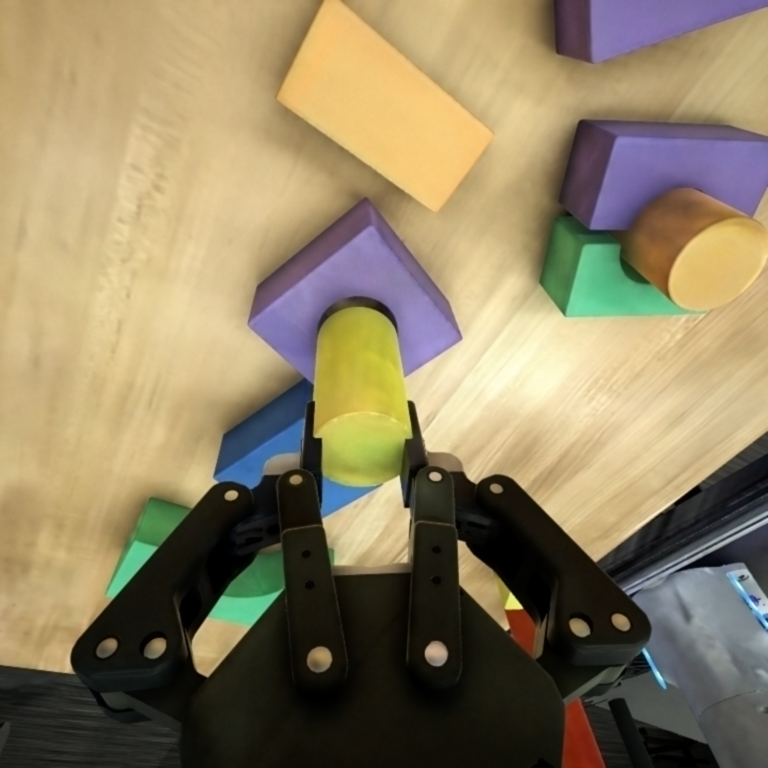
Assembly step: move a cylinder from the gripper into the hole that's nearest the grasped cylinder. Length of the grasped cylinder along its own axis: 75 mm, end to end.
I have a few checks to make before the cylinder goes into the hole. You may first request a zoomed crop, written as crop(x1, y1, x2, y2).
crop(230, 260, 510, 540)
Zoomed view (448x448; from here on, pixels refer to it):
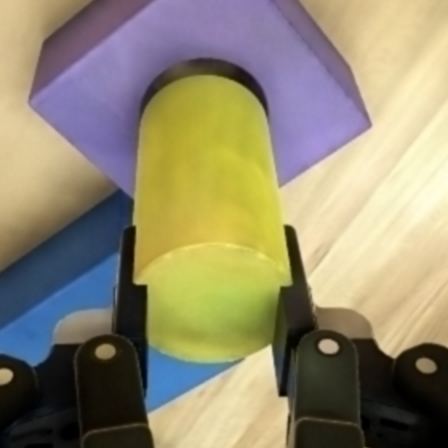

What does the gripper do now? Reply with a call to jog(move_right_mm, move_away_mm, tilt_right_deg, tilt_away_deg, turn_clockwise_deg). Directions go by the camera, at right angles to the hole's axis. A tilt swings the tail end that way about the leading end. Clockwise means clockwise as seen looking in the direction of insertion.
jog(0.4, -1.8, 1, 0, 0)
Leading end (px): [204, 130]
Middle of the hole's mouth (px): [204, 116]
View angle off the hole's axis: 32°
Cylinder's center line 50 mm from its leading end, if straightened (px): [211, 237]
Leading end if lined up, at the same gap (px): [204, 125]
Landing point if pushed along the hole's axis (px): [203, 121]
